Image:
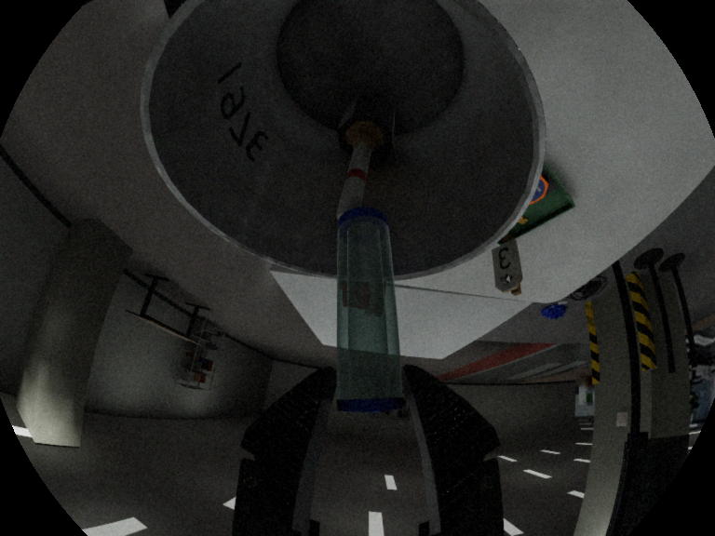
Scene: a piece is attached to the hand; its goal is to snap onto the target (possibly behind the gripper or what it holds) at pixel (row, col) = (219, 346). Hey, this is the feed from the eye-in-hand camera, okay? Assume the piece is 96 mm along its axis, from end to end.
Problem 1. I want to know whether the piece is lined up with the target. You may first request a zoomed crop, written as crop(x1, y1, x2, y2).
crop(320, 190, 440, 310)
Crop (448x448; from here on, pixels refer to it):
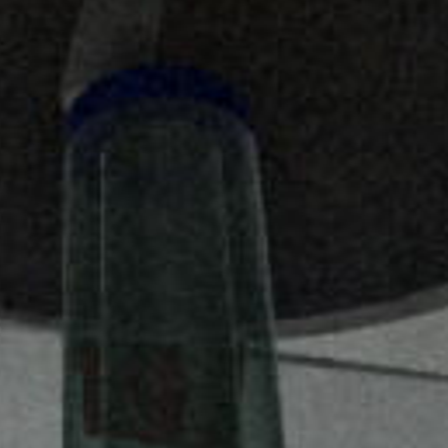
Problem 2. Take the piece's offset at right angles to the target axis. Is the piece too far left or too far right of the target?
right
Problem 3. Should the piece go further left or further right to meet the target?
left
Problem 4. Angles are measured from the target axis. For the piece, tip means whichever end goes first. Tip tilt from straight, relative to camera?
2° away from the camera.
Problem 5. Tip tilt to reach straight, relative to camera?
2° toward the camera.
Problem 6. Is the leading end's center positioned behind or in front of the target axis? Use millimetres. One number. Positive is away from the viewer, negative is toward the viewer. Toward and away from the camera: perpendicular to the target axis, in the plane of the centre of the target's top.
-3
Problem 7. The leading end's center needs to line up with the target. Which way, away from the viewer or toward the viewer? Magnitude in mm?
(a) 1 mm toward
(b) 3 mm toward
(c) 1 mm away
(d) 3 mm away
d
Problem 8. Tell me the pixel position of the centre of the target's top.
(98, 109)
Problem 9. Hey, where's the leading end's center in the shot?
(159, 124)
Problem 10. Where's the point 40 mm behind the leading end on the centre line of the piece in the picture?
(170, 372)
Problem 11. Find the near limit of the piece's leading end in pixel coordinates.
(174, 62)
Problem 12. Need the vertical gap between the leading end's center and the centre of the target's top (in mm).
3 mm
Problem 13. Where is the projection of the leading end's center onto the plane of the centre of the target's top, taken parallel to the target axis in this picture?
(162, 109)
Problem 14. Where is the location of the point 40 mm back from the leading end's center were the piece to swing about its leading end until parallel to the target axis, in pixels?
(116, 370)
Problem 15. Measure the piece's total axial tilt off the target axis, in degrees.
10°
